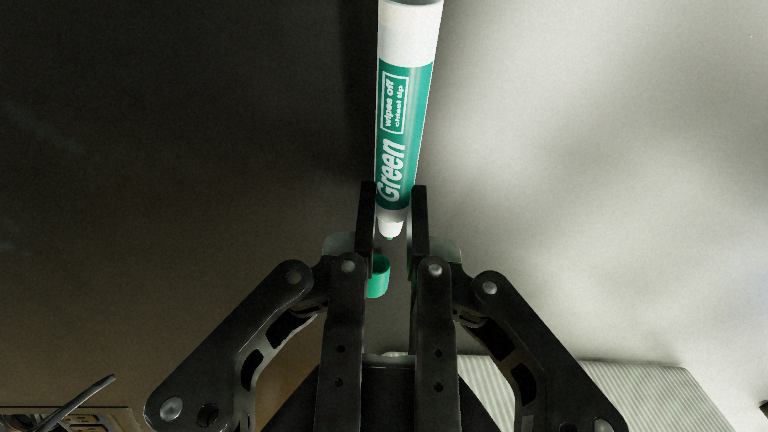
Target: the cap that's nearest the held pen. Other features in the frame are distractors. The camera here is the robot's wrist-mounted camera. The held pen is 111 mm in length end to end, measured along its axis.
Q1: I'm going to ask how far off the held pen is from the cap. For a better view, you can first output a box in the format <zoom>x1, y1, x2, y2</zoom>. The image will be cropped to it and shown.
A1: <zoom>320, 150, 480, 310</zoom>
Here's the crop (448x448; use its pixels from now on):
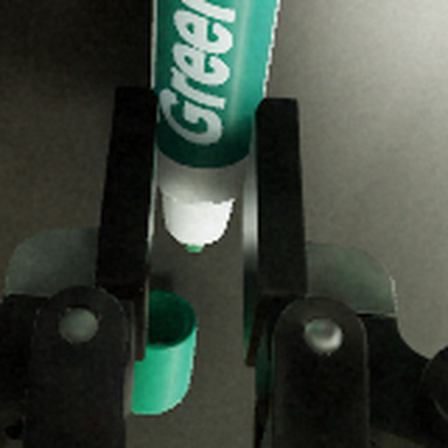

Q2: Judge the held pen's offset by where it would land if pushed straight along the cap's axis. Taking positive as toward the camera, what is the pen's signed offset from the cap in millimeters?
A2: +3.2 mm

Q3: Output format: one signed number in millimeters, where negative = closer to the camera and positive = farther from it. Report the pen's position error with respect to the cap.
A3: -3.2

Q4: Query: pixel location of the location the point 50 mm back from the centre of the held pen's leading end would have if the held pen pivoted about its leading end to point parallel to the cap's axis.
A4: (217, 23)

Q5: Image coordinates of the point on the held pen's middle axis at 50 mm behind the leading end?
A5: (212, 36)

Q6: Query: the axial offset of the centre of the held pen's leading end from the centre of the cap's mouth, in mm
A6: 26.7 mm

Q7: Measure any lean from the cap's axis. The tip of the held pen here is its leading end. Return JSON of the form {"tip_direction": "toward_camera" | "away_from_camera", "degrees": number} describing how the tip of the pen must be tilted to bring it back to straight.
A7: {"tip_direction": "toward_camera", "degrees": 4}

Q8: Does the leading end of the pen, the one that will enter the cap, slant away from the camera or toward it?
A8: away

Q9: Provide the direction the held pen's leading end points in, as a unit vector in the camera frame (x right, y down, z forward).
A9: [-0.05, 0.67, 0.74]

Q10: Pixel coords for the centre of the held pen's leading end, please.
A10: (193, 246)

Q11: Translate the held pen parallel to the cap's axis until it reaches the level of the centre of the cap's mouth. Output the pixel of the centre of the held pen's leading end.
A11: (183, 333)

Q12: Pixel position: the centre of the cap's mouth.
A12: (157, 318)
